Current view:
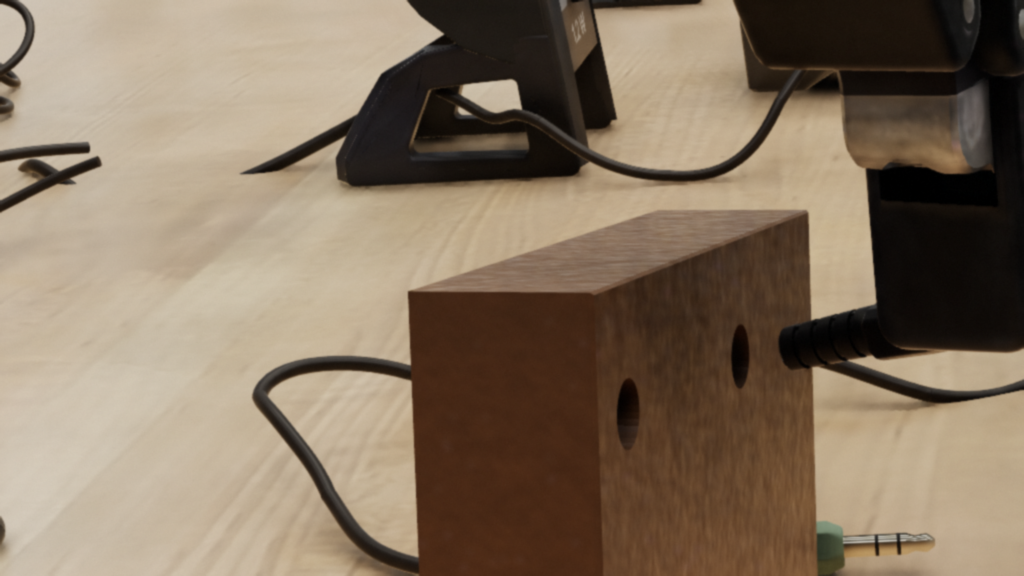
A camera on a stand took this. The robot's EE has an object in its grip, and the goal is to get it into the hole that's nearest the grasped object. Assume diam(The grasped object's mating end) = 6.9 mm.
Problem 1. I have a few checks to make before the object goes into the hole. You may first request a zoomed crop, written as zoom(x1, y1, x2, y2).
zoom(670, 250, 900, 480)
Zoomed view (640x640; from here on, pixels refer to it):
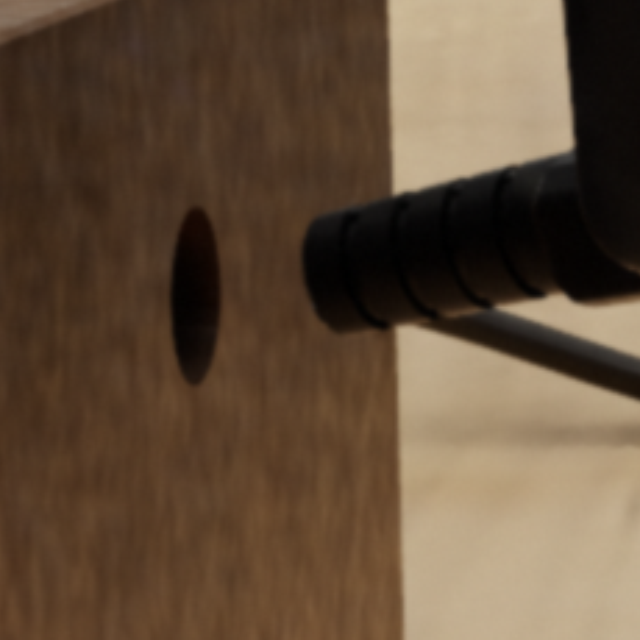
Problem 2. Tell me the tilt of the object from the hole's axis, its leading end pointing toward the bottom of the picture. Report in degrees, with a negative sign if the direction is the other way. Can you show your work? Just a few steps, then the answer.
Leading end at [328, 277]
10 mm back along its center line: [501, 237]
If it were straight, that would be at [522, 279]
The difference has a component of 41.8 px toward the top of the picture
At about 20.0 px/mm, that's 41.8 / 20.0 = 2.1 mm
Its tail end leans asin(2.1 / 10) = 12° that way, so its leading end points toward the bottom of the picture
So: 12
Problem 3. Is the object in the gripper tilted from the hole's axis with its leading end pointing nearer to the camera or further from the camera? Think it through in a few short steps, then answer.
If it were straight, the object would be seen about 75° from end-on
It's seen about 61° from end-on
Its tail end leans 75 - 61 = 14° nearer to the camera, so its leading end points further from the camera
So: Further
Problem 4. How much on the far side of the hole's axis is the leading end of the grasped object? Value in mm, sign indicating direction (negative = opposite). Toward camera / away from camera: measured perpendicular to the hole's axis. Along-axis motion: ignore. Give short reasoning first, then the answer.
Leading end at [328, 277], hole at [195, 296]
Gap along the axis ≈ 7.6 mm
Pushed straight in, it lands at [183, 275]
Its miss has a component of 12.9 px nearer to the camera
Scale that way ≈ 5.42 px/mm
Offset = 12.9 / 5.42 = 2.4 mm
So: -2.4
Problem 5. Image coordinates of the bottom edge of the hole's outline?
[194, 387]
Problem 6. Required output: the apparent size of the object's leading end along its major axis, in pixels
126
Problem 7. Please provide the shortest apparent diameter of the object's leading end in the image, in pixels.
61
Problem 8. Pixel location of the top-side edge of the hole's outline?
[196, 205]
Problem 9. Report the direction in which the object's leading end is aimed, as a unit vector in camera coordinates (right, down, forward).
[-0.81, 0.21, 0.55]
